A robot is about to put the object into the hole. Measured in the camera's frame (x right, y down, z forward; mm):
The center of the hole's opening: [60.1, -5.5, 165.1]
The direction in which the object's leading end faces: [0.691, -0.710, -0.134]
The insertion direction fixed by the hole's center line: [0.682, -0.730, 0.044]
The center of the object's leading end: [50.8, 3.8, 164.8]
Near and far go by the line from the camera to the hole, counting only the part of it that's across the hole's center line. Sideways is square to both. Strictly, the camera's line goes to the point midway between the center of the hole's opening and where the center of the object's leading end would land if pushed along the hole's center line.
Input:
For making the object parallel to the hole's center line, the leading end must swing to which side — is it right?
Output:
No
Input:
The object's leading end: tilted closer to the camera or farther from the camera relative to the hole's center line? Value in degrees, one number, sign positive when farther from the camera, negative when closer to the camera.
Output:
-10
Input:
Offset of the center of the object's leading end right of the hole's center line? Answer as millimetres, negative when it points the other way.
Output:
-0.5
